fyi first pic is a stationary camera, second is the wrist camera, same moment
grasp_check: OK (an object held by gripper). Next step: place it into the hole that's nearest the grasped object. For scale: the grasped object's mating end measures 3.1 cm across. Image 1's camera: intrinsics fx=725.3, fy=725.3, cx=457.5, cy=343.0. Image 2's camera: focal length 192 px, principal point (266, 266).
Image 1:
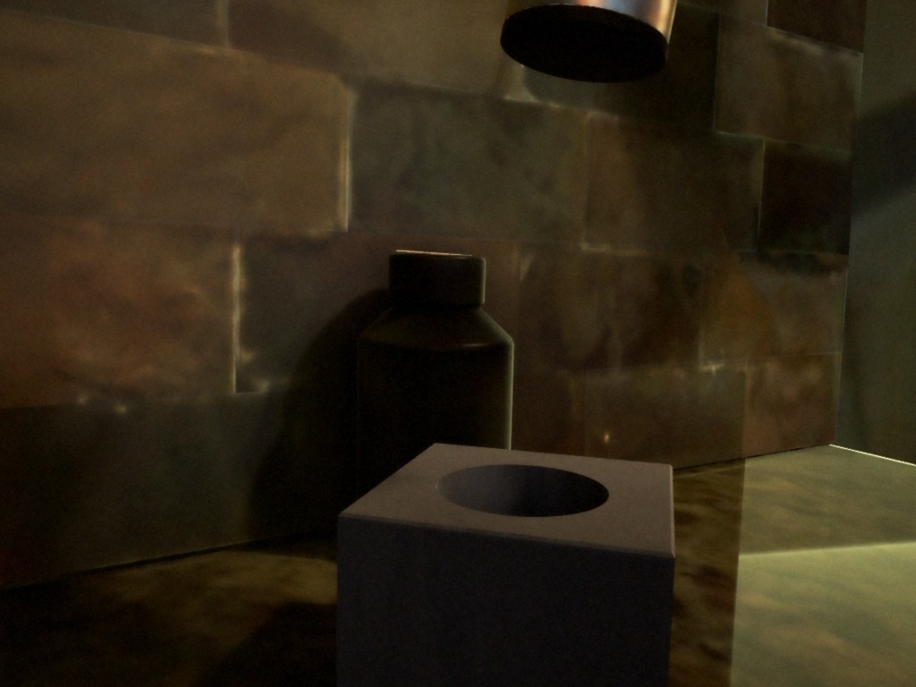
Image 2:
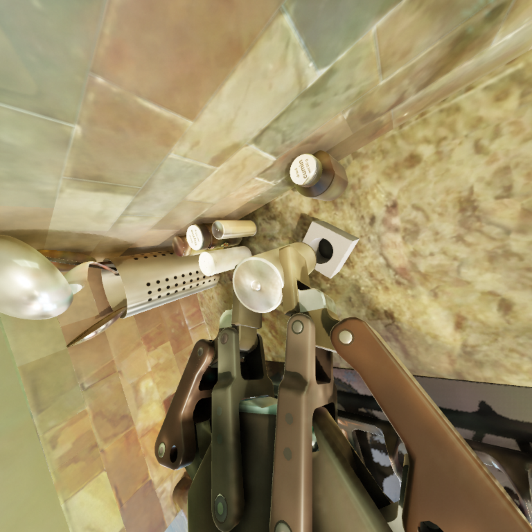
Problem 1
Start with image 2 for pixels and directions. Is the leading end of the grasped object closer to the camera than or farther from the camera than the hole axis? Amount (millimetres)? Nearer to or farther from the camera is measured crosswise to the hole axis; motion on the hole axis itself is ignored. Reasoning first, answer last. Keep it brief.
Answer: Image 2: leading end at (299, 259), hole at (319, 251)
Image 1: leading end at (581, 55), hole at (521, 487)
Let g be the gap along the axis, d the offset away from image 2's camera, and s the offset downward in image 2
s ≈ 0.5 mm
In image 2 it looks 19.0 mm out along the axis: 0.35 g + 0.94 d = 19.0
In image 1 it looks 79.7 mm out along the axis: 0.96 g - 0.18 d - 0.23 s = 79.7
Solving: g = 81.3 mm, d = -10.0 mm
So: Closer, 10.0 mm
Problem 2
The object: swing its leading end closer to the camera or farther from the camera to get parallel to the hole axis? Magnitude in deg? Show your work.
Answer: Leading end at (299, 259)
50 mm back along its center line: (277, 272)
If it were straight, that would be at (267, 271)
The difference has a component of 8.7 px closer to the camera
At about 1.22 px/mm, that's 8.7 / 1.22 = 7.1 mm
Its tail end leans asin(7.1 / 50) = 8° that way, so its leading end points farther from the camera
So: Closer, 8°
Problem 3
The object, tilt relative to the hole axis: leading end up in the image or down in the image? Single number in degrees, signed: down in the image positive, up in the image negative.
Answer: -3
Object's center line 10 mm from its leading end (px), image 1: (591, 1)
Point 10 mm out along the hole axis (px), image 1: (523, 436)
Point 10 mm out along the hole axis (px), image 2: (317, 252)
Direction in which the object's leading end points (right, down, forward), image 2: [0.44, -0.20, 0.88]
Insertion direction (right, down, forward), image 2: [0.57, -0.19, 0.80]
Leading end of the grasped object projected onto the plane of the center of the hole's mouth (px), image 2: (327, 248)
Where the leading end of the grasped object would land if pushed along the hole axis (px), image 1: (564, 480)
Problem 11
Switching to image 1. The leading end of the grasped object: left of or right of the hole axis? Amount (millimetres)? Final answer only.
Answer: Right, 8.3 mm
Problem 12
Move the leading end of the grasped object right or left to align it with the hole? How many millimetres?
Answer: Left, 8.3 mm
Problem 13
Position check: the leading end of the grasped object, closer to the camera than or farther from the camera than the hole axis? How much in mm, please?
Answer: Farther, 6.5 mm
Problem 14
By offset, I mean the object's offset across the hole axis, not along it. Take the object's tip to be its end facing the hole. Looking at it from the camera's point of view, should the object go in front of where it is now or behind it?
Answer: front
